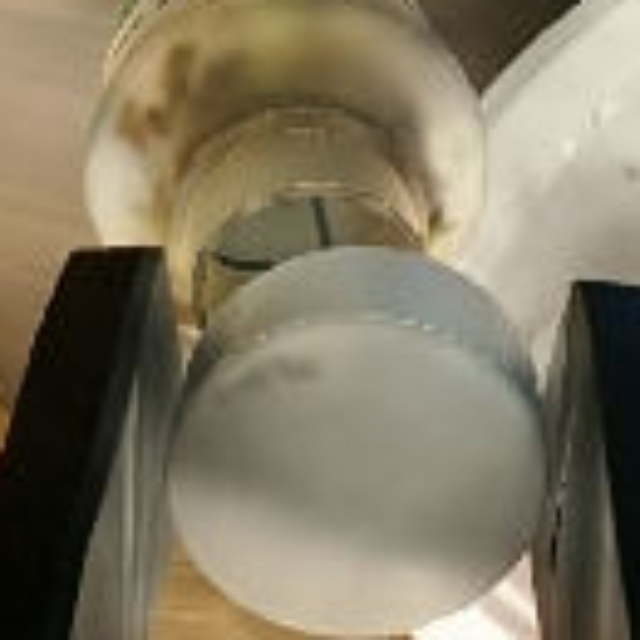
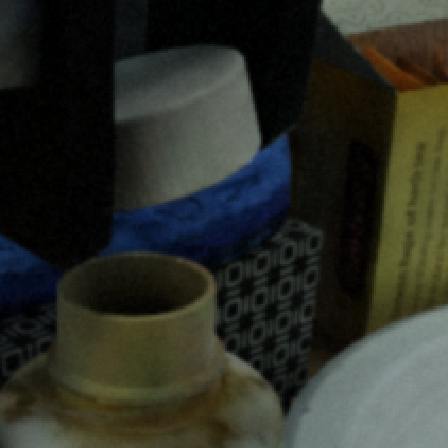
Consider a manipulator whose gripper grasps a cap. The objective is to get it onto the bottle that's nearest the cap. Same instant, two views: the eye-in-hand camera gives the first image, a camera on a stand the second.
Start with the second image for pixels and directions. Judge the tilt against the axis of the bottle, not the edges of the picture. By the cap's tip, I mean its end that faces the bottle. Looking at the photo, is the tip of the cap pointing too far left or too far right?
It's pointing too far right.

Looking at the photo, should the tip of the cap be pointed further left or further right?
It should be pointed further left.

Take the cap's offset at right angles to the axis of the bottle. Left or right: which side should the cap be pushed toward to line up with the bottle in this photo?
left

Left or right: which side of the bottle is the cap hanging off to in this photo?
right

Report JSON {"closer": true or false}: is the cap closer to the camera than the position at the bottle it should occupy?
{"closer": false}

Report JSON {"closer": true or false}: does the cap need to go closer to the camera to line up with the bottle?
{"closer": true}

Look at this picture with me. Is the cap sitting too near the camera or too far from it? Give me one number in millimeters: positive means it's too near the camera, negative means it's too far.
-1.1 mm
